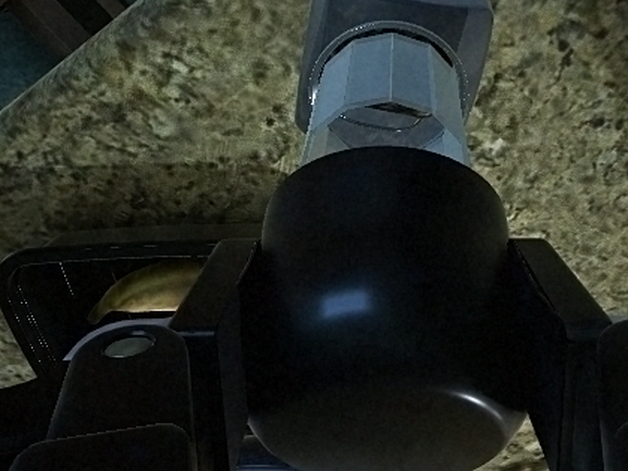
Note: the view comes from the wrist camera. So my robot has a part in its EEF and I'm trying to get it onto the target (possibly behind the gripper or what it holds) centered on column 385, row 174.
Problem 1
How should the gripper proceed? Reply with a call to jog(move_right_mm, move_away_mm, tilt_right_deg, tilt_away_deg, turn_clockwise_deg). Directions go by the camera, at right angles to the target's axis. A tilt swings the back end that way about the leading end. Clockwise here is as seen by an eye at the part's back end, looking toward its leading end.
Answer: jog(-0.3, 6.6, -1, -12, 0)
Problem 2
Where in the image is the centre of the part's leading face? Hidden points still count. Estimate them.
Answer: (385, 233)
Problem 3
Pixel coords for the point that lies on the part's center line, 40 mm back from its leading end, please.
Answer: (382, 436)
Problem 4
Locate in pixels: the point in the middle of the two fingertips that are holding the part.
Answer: (383, 288)
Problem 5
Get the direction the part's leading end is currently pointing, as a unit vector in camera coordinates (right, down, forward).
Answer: [0.02, -0.75, 0.66]
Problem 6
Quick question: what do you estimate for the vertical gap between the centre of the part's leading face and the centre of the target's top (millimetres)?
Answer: 30.4 mm
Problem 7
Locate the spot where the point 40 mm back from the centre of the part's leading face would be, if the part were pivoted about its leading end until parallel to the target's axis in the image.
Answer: (379, 406)
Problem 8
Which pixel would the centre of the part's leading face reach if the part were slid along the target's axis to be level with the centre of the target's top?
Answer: (387, 150)
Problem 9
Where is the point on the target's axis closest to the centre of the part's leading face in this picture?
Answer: (382, 259)
